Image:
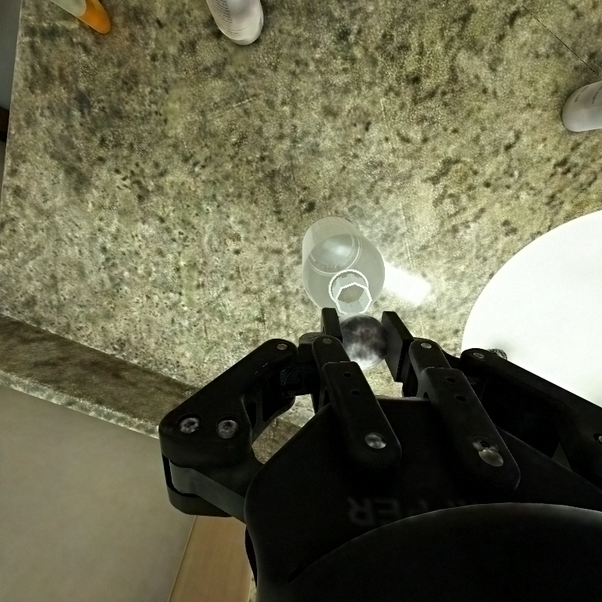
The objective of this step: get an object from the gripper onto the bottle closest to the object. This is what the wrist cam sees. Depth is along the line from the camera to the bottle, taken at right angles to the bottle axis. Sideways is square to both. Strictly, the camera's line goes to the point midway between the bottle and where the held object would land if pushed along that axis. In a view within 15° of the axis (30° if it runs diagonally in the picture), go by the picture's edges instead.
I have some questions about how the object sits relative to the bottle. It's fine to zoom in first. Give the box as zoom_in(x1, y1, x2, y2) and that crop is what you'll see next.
zoom_in(280, 250, 410, 380)
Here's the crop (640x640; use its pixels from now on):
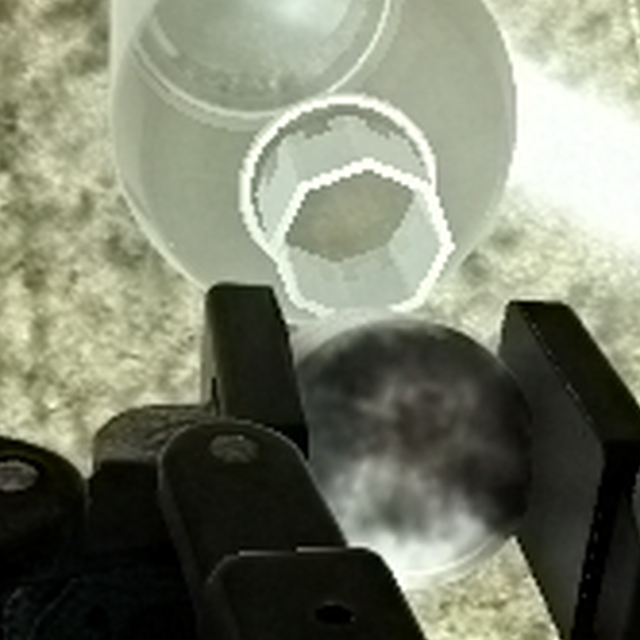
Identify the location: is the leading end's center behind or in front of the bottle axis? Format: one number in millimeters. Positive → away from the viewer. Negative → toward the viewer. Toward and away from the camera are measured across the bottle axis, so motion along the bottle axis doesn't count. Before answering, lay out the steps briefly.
Leading end at (368, 429), bottle at (361, 246)
Gap along the axis ≈ 22.1 mm
Pushed straight on, it lands at (342, 348)
Its miss has a component of 91.1 px away from the viewer
Scale that way ≈ 7.1 px/mm
Offset = 91.1 / 7.1 = 12.8 mm
So: 12.8
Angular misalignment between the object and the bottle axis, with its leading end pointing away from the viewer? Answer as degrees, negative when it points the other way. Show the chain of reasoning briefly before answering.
Leading end at (368, 429)
20 mm back along its center line: (402, 455)
If it were straight, that would be at (397, 521)
The difference has a component of 54.6 px toward the viewer
At about 8.36 px/mm, that's 54.6 / 8.36 = 6.5 mm
Its rear end leans asin(6.5 / 20) = 19° that way, so its leading end points away from the viewer
So: 19
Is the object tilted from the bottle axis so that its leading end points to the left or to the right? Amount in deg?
8 deg left
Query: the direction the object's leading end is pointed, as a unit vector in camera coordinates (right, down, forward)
[0.00, -0.01, 1.00]
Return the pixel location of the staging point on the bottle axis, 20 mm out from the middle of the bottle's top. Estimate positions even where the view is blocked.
(387, 309)
